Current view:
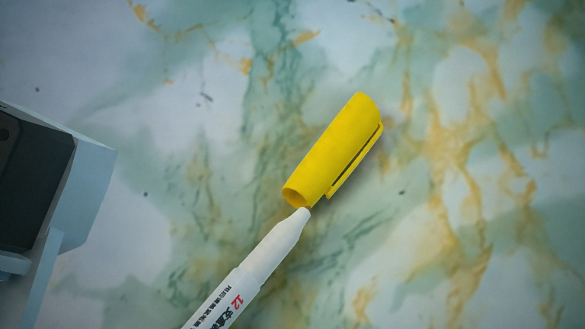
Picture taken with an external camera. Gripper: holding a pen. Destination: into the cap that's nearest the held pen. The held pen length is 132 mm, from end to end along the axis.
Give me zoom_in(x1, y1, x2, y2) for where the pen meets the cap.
zoom_in(230, 160, 360, 290)
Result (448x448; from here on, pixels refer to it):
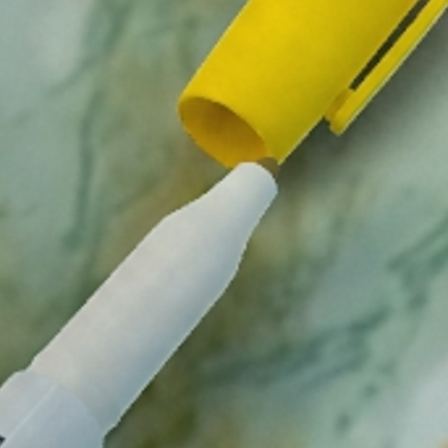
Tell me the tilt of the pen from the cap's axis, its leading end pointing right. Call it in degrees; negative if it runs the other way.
2
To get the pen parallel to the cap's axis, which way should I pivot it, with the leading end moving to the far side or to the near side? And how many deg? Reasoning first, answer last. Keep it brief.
If it were straight, the pen would be seen about 63° from end-on
It's seen about 61° from end-on
Its tail end leans 63 - 61 = 2° to the near side, so its leading end points to the far side
Final answer: 2° to the near side
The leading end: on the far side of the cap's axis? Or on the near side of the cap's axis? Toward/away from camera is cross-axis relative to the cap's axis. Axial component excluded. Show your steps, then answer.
Leading end at x=274, y=159, cap at x=225, y=135
Gap along the axis ≈ 2.3 mm
Pushed straight in, it lands at x=289, y=141
Its miss has a component of 35.2 px to the near side
Scale that way ≈ 5.11 px/mm
Offset = 35.2 / 5.11 = 6.9 mm
Final answer: Near side
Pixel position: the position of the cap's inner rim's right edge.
x=267, y=168
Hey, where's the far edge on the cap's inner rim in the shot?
x=210, y=154
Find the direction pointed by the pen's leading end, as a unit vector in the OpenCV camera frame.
[0.57, -0.65, 0.50]
